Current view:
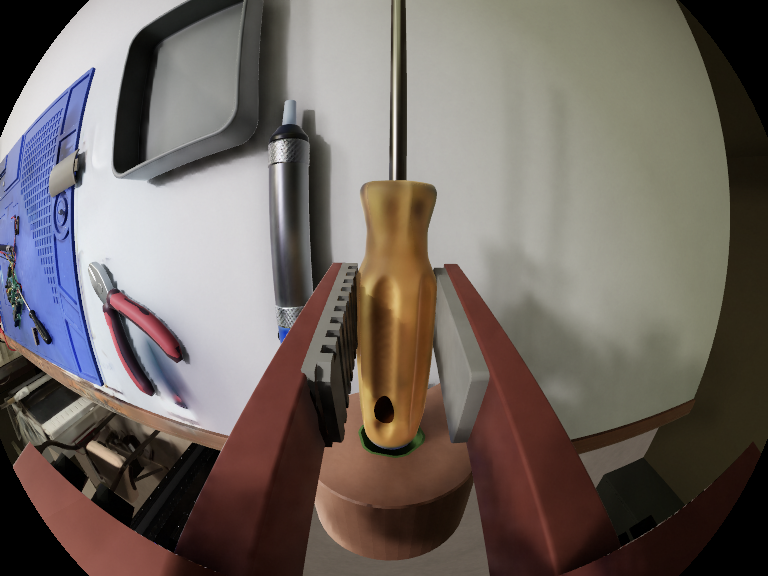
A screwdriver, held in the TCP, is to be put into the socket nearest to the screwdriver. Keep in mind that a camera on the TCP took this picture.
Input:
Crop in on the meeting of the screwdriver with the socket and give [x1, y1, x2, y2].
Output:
[180, 180, 520, 520]
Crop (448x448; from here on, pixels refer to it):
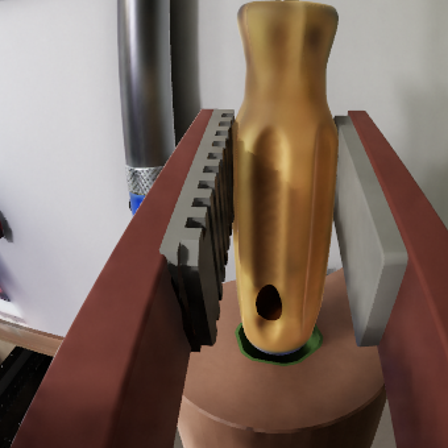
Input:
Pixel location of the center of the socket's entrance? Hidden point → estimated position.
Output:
(278, 335)
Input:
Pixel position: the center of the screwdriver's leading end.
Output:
(277, 339)
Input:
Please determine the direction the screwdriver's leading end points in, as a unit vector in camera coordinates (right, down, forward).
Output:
[-0.01, 0.97, 0.26]
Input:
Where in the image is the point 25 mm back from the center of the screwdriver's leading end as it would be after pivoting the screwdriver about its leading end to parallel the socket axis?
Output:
(278, 256)
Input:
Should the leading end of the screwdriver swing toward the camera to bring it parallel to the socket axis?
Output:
yes
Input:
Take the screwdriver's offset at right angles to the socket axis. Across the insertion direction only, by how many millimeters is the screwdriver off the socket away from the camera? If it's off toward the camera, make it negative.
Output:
-5.8 mm
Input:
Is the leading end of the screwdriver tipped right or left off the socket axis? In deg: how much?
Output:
1 degree left
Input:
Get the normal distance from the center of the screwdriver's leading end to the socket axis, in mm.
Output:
5.8
